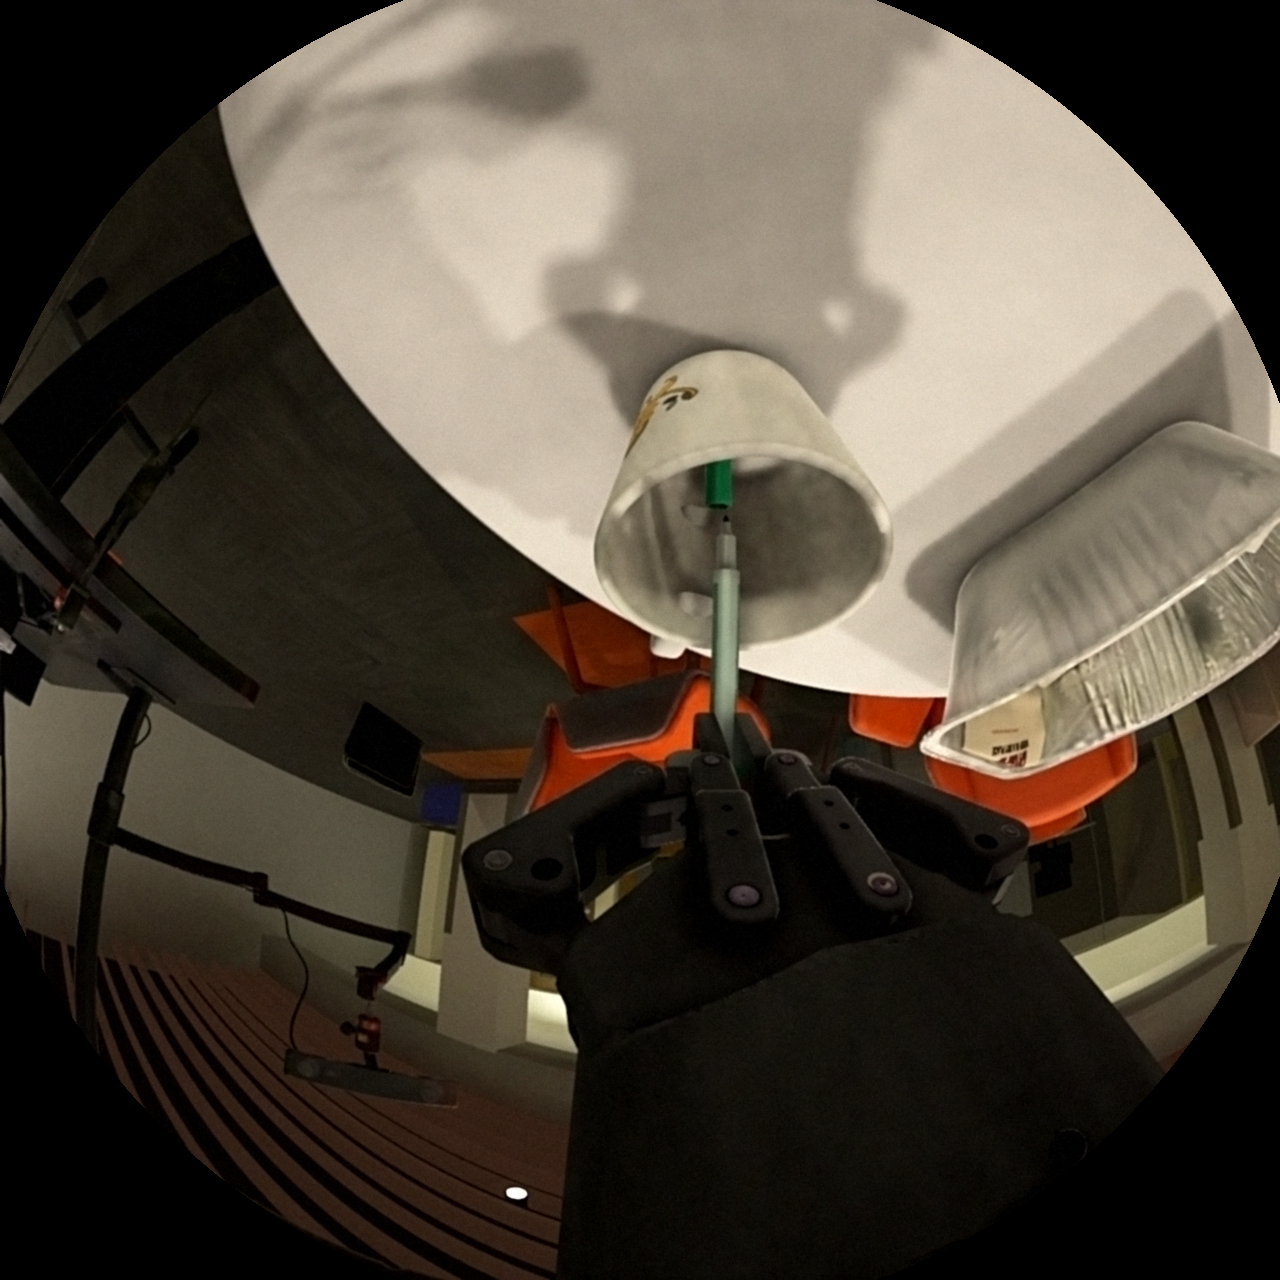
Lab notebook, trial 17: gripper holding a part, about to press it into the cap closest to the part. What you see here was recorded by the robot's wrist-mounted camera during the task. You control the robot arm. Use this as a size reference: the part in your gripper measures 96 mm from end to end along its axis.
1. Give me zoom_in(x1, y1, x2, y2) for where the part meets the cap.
zoom_in(660, 450, 790, 580)
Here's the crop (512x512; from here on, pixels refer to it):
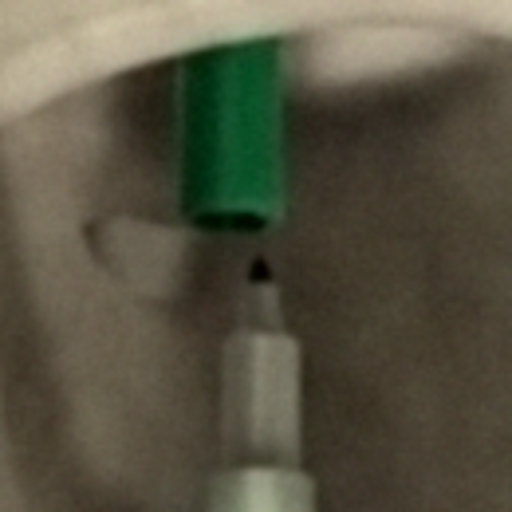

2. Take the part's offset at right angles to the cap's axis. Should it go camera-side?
No.

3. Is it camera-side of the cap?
Yes.

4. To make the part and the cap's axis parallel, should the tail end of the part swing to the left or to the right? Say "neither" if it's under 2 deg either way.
neither
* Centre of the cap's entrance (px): x=229, y=221
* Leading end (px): x=260, y=257
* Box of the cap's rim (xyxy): [192, 210, 266, 231]
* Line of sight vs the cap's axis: 73 deg
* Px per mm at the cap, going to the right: 10.3
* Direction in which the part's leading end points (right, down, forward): [0.03, -1.00, 0.02]
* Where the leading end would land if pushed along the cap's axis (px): x=260, y=213
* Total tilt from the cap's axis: 1 deg
